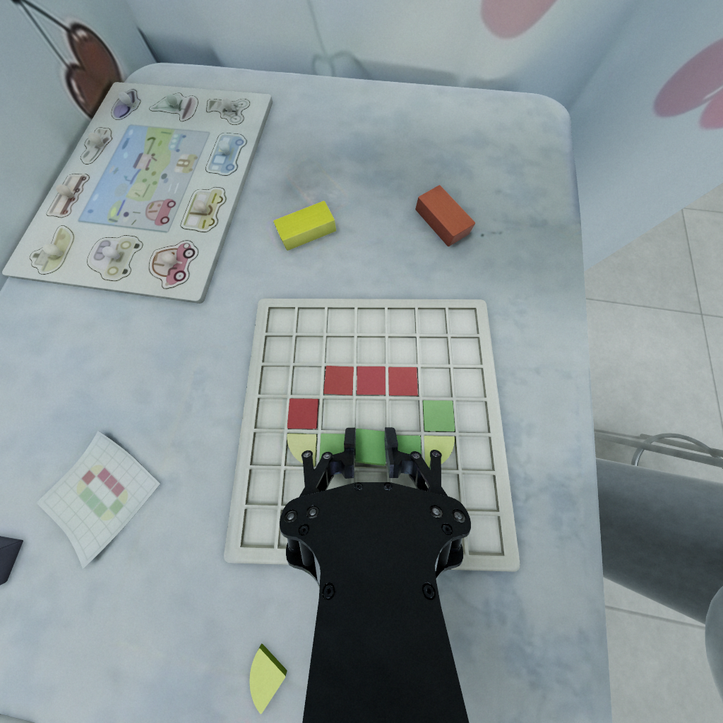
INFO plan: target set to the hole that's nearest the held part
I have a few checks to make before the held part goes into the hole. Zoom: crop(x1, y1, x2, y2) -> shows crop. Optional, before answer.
crop(330, 410, 430, 510)
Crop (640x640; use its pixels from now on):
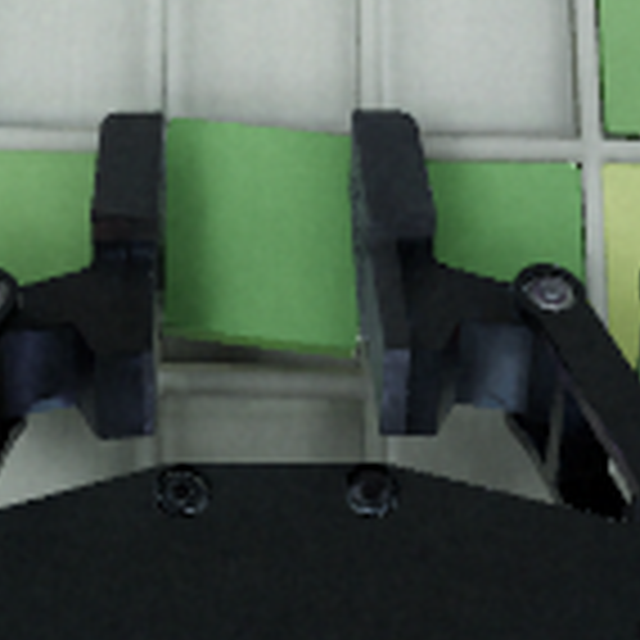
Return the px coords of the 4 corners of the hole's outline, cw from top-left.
[161, 153], [362, 156], [364, 376], [157, 371]
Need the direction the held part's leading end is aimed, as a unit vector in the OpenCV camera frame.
[0.01, 0.67, 0.74]
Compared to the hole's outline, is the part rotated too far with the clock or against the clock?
with
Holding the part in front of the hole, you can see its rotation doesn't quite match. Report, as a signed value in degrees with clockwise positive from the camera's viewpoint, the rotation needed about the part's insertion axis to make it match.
-5 degrees
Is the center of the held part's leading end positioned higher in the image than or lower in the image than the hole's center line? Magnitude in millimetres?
4.6 mm higher
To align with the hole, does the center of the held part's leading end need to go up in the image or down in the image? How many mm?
4.6 mm down
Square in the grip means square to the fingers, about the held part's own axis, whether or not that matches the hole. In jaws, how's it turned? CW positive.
+7°
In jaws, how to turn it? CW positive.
-7°
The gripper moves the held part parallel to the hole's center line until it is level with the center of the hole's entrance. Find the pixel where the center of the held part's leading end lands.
[256, 225]
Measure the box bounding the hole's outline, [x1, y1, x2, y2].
[157, 153, 364, 376]
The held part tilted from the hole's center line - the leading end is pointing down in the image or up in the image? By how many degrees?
Unclear from this view: probably between 5° down and 34° down. I'd look again from closer, or from another side.
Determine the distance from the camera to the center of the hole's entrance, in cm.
19.6 cm
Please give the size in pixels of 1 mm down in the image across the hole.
8.2
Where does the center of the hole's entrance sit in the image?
[261, 262]
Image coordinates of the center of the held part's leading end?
[257, 237]
